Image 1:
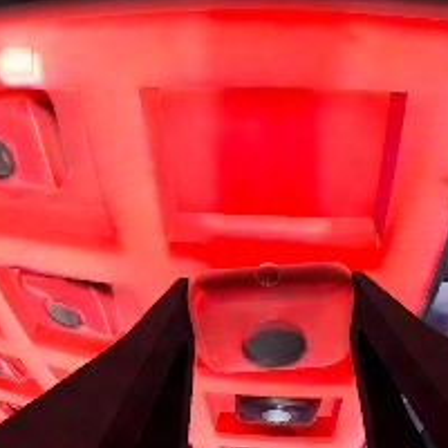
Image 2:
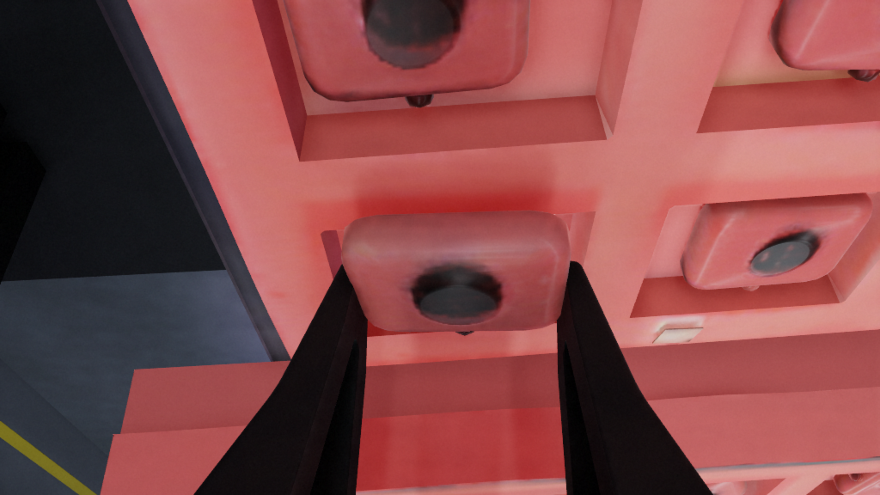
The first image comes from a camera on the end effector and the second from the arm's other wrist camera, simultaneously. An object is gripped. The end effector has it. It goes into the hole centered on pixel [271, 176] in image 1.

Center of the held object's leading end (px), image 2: (459, 258)
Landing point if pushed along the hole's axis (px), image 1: (275, 266)
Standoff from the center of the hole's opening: 16.5 mm
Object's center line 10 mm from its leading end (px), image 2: (458, 304)
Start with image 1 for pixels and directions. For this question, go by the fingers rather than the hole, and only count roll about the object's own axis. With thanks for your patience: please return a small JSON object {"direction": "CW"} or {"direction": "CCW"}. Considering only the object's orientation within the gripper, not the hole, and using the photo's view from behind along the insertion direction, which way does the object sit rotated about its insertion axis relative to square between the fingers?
{"direction": "CCW"}
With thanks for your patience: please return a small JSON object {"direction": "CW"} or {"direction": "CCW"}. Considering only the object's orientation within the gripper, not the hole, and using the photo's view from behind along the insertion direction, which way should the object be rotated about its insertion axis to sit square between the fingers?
{"direction": "CW"}
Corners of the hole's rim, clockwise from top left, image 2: (318, 230), (596, 210), (570, 322), (349, 337)
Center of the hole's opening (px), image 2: (459, 281)
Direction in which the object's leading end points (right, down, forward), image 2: [0.03, -0.85, 0.53]
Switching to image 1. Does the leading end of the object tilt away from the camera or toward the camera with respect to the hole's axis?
Away
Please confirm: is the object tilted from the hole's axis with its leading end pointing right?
No
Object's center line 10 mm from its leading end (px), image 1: (273, 339)
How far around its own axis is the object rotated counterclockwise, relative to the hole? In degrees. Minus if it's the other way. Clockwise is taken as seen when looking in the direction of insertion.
4
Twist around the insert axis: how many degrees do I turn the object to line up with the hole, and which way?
4°, clockwise
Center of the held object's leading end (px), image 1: (272, 311)
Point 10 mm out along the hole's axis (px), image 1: (269, 200)
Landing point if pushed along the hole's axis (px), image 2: (452, 196)
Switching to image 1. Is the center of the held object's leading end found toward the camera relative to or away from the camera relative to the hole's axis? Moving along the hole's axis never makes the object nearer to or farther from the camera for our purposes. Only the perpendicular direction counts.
Away
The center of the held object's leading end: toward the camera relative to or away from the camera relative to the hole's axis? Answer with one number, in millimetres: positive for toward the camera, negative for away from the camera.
-32.1
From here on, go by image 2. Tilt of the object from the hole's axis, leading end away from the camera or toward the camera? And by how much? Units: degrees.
Toward, 5°
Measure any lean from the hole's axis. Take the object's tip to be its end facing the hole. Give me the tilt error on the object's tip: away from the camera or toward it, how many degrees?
Toward the camera, 5°
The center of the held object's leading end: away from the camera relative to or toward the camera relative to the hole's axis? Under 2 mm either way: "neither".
Toward
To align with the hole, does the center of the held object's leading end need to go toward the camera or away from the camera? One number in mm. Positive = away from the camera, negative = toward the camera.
32.2
